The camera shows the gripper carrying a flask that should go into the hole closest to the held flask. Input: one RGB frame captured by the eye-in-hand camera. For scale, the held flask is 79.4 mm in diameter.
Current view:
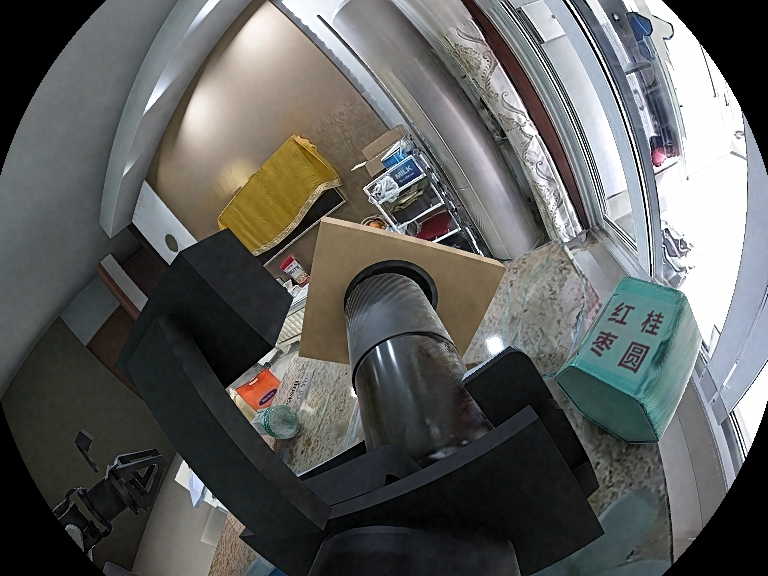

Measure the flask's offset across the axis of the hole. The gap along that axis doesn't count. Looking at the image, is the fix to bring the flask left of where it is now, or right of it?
The fix is to bring it right.
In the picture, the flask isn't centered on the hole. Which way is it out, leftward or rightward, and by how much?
Leftward, 7 mm
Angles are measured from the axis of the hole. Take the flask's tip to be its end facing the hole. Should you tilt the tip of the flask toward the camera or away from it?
toward
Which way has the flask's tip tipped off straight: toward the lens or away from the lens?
Away from the lens, by 2°.
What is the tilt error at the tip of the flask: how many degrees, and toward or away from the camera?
2° away from the camera
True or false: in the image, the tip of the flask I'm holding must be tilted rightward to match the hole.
True
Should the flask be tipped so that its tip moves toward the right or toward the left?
Its tip should move toward the right.
